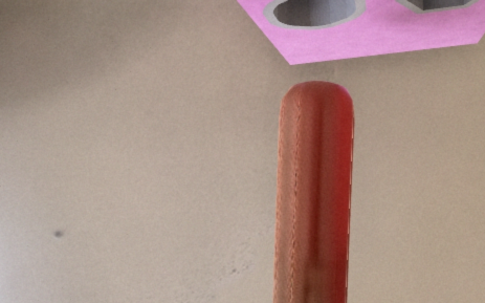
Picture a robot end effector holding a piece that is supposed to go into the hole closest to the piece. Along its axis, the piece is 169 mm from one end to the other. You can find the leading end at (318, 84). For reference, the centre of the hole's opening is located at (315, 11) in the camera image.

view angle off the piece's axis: 71°
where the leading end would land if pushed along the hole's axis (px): (313, 11)
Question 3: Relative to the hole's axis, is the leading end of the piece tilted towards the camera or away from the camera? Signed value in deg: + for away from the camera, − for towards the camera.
8
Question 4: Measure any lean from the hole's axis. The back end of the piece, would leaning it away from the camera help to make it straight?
Yes
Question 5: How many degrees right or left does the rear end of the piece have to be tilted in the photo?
6° right.
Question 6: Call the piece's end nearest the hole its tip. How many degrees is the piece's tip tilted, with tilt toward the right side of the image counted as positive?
6°
